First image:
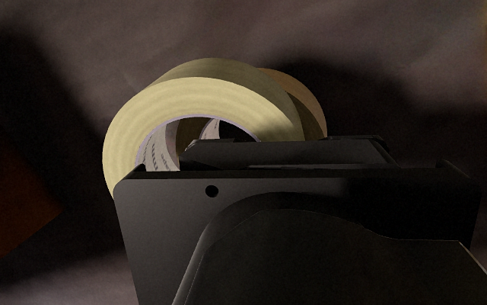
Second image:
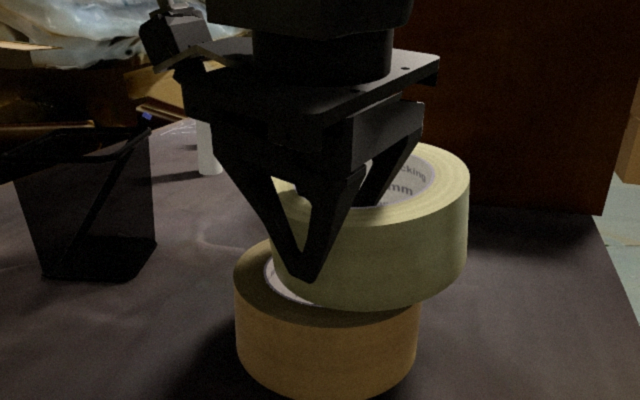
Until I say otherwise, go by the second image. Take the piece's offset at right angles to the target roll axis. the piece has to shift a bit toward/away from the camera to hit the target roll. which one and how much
toward, 5 mm
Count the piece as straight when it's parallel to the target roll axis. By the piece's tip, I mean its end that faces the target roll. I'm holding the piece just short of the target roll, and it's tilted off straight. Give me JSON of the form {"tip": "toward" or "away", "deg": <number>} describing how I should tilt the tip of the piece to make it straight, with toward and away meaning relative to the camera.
{"tip": "toward", "deg": 5}
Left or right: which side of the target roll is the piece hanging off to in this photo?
right
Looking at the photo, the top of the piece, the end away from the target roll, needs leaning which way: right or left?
right
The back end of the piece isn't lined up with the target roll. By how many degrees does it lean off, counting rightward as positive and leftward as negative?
-7°
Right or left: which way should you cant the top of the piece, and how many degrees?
Right, 7 degrees
